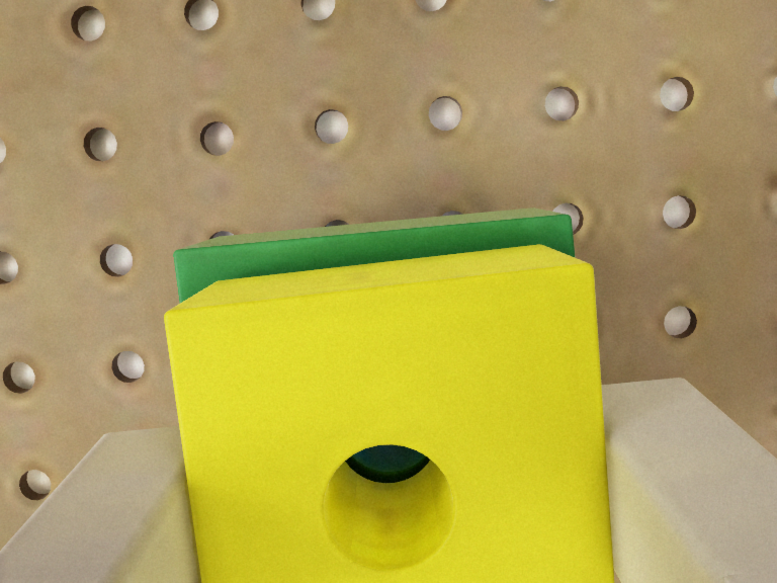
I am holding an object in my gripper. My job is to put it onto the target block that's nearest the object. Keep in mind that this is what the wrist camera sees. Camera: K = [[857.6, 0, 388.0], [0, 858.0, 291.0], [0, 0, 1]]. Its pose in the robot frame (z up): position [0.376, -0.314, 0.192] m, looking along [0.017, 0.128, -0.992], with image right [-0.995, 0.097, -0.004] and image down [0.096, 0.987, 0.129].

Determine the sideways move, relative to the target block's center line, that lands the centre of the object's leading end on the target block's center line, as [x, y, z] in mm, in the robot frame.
[0.4, 0.0, 0.0]

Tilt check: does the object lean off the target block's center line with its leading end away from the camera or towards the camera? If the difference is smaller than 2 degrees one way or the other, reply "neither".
neither

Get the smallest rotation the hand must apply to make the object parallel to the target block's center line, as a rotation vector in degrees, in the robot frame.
[0, 1, 0]

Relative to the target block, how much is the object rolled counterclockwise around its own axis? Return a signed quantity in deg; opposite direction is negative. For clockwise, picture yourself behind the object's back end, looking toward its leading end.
1

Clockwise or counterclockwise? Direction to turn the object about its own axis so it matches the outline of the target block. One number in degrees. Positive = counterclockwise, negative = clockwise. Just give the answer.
-1

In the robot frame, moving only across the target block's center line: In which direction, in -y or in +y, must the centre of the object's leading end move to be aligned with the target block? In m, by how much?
0.0000 m
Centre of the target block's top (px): (394,431)
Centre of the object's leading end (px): (397,433)
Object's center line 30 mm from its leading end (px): (401,508)
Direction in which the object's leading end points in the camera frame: [-0.01, -0.13, 0.99]

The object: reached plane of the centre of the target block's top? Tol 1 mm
Yes
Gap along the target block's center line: 0.0009 m
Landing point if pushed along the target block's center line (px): (397,431)
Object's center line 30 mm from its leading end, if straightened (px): (399,508)
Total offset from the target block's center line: 0.0004 m
